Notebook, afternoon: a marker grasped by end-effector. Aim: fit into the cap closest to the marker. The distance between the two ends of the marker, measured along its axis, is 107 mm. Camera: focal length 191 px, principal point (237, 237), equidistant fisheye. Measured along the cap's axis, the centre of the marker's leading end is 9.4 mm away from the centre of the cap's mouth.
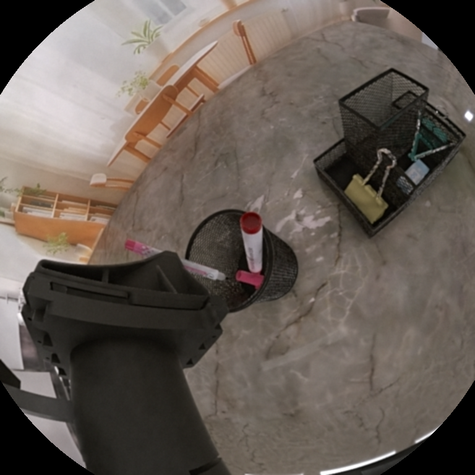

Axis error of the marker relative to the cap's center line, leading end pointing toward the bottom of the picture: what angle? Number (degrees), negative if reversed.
+1
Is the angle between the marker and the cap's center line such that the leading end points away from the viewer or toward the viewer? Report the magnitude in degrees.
toward, 2°
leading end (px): (229, 278)
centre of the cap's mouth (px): (238, 275)
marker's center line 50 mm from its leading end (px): (183, 264)
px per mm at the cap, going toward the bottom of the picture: 0.9
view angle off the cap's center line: 60°
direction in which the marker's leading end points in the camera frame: [0.84, 0.35, 0.41]
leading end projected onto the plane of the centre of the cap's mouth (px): (237, 281)
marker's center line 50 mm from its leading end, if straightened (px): (183, 265)
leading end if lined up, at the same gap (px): (231, 272)
